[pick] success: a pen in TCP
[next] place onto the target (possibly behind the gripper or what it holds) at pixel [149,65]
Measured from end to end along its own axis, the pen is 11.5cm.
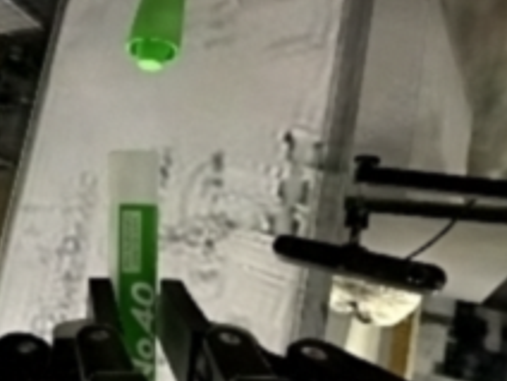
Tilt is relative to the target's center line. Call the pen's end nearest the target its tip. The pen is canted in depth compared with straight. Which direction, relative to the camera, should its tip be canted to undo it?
Away from the camera
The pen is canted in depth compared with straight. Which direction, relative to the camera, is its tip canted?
Toward the camera
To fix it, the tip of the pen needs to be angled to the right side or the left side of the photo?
It needs to be angled to the right side.
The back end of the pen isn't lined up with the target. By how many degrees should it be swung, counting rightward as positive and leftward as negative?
-11°
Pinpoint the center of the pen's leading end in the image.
(133, 153)
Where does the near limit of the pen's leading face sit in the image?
(135, 148)
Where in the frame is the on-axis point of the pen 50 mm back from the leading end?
(131, 297)
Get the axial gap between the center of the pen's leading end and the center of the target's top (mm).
31.9 mm
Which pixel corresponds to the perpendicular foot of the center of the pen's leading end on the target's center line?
(131, 151)
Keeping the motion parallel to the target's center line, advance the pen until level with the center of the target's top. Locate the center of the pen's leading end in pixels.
(151, 68)
